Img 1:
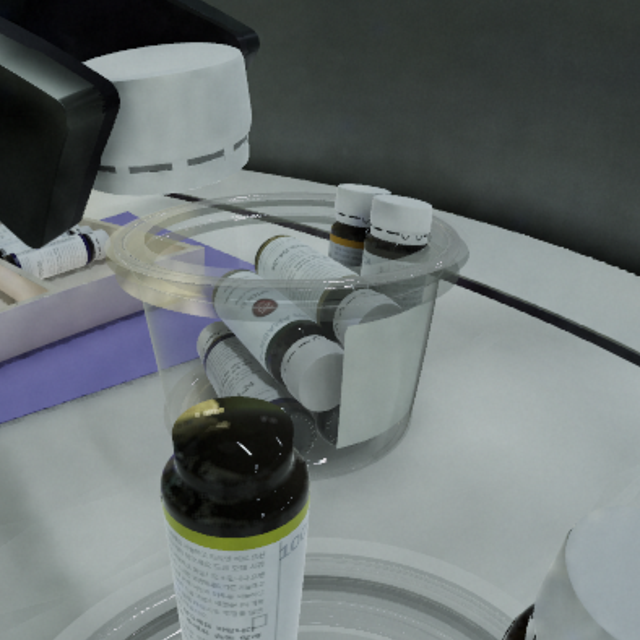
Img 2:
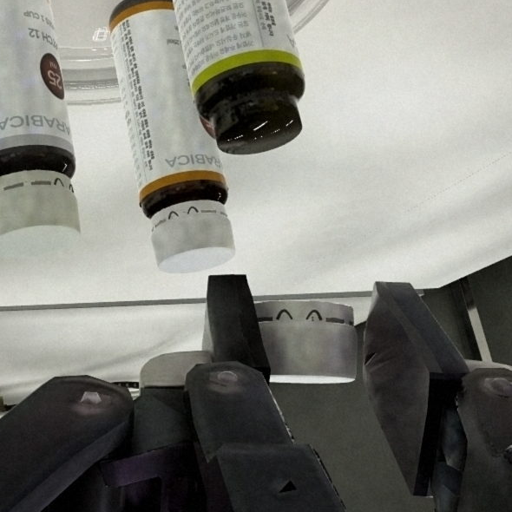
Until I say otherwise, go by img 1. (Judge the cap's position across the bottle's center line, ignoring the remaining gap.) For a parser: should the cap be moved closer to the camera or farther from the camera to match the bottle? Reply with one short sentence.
It should be moved closer to the camera.
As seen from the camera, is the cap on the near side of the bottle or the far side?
far
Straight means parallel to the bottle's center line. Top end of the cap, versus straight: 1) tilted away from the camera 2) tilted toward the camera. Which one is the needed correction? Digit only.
1
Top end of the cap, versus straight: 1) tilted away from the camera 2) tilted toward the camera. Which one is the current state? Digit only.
2
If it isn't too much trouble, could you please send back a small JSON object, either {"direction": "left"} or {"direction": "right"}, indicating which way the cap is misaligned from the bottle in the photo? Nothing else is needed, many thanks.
{"direction": "left"}
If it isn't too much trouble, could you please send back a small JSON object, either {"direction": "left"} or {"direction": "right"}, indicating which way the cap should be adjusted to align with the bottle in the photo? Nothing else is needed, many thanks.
{"direction": "right"}
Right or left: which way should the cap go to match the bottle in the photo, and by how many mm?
Right, 5.7 mm
